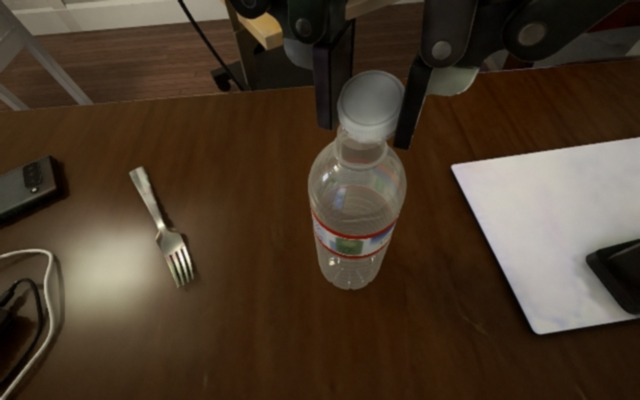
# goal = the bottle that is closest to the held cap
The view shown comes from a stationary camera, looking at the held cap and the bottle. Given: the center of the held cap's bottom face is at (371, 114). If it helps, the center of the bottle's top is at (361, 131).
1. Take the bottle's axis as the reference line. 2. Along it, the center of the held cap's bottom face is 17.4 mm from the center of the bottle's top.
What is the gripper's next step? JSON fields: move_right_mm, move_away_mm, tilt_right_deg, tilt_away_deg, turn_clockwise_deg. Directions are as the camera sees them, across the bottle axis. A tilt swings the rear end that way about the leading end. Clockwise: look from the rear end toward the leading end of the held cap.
{"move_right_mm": -3.8, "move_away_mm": 6.6, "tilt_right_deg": 5, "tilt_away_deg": 19, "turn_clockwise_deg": 0}
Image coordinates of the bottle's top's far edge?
(363, 115)
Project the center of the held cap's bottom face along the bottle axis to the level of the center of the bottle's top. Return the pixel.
(368, 142)
